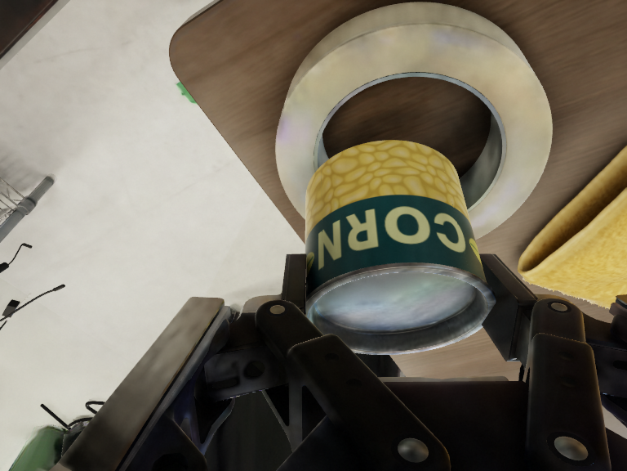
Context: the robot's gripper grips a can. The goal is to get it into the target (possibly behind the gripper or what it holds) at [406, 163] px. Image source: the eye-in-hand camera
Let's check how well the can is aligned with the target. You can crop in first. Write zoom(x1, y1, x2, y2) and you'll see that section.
zoom(210, 10, 590, 390)
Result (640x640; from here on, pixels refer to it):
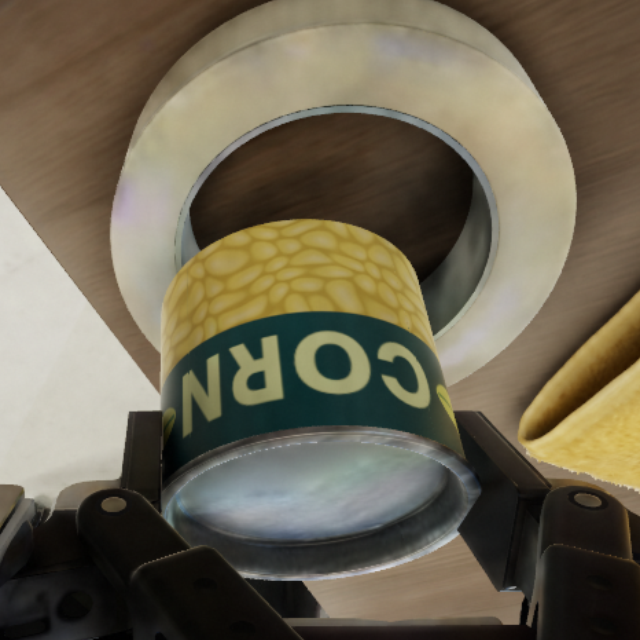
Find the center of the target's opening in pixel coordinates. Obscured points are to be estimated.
(331, 259)
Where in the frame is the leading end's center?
(288, 314)
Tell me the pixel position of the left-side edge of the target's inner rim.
(181, 271)
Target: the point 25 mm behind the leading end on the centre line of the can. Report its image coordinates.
(298, 396)
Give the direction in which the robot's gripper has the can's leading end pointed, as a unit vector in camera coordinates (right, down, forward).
[0.00, -0.80, 0.59]
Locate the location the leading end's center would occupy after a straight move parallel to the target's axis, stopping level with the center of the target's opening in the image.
(287, 286)
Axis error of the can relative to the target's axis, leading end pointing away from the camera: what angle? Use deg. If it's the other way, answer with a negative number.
-12
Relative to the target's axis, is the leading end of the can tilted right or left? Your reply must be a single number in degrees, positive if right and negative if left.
-4
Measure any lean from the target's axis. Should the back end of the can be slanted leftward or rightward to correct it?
It should be slanted leftward.
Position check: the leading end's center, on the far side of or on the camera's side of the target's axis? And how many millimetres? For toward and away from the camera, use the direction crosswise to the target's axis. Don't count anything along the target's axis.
7.3 mm to the far side
